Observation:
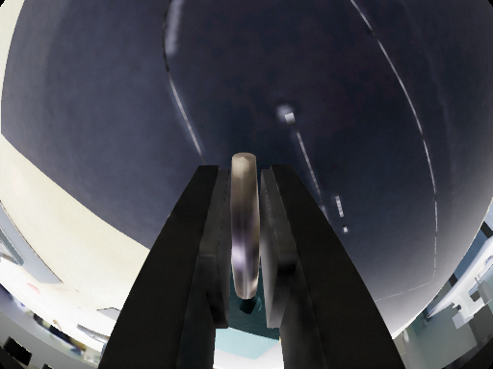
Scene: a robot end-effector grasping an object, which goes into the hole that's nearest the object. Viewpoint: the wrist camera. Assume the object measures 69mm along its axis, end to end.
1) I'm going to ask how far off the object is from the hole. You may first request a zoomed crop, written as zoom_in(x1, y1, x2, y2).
zoom_in(190, 230, 300, 340)
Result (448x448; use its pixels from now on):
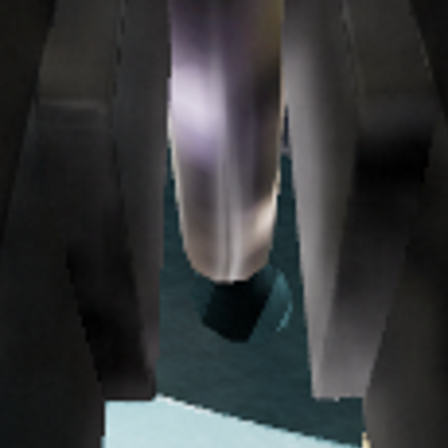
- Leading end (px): [228, 244]
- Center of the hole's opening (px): [242, 297]
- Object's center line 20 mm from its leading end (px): [226, 152]
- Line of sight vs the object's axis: 29°
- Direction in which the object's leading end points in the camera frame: [0.01, 0.85, 0.53]
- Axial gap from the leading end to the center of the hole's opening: 11.3 mm
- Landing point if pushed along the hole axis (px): [214, 283]

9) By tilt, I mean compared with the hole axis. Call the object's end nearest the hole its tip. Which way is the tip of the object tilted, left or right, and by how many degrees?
Right, 9 degrees
